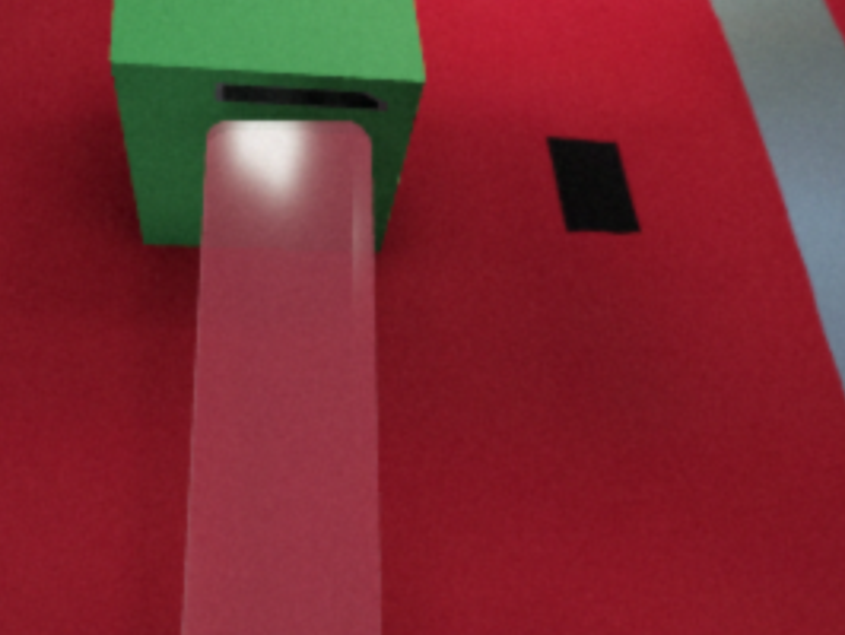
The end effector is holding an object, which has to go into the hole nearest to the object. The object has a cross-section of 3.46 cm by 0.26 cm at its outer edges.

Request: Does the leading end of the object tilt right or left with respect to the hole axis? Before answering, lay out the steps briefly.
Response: Leading end at (289, 126)
50 mm back along its center line: (286, 336)
If it were straight, that would be at (301, 321)
The difference has a component of 15.7 px left
At about 5.21 px/mm, that's 15.7 / 5.21 = 3.0 mm
Its tail end leans asin(3.0 / 50) = 3° that way, so its leading end points right
So: Right
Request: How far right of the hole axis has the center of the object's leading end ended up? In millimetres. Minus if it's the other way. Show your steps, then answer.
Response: Leading end at (289, 126), hole at (302, 97)
Gap along the axis ≈ 13.9 mm
Pushed straight in, it lands at (287, 79)
Its miss has a component of 14.4 px left
Scale that way ≈ 4.49 px/mm
Offset = 14.4 / 4.49 = 3.2 mm
So: -3.2
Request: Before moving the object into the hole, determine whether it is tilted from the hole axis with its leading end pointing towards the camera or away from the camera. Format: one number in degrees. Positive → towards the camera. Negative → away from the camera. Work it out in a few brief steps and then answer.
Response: Leading end at (289, 126)
50 mm back along its center line: (286, 336)
If it were straight, that would be at (301, 321)
The difference has a component of 14.6 px away from the camera
At about 3.39 px/mm, that's 14.6 / 3.39 = 4.3 mm
Its tail end leans asin(4.3 / 50) = 5° that way, so its leading end points towards the camera
So: 5
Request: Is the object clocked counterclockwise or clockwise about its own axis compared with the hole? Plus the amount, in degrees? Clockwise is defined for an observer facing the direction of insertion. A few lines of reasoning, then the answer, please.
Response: Across its leading end, its midline runs from (215, 125) to (364, 126)
Matched to the hole, that would run from (215, 119) to (363, 132)
So it's rolled about 6° counterclockwise
So: 6° counterclockwise
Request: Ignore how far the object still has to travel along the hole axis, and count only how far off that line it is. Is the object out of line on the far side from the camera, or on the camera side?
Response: On the camera side, 4.2 mm.
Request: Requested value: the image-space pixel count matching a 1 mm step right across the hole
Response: 4.4
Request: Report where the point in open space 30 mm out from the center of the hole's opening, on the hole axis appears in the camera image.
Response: (309, 200)
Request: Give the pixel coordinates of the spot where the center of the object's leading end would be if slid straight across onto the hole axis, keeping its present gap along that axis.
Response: (305, 143)
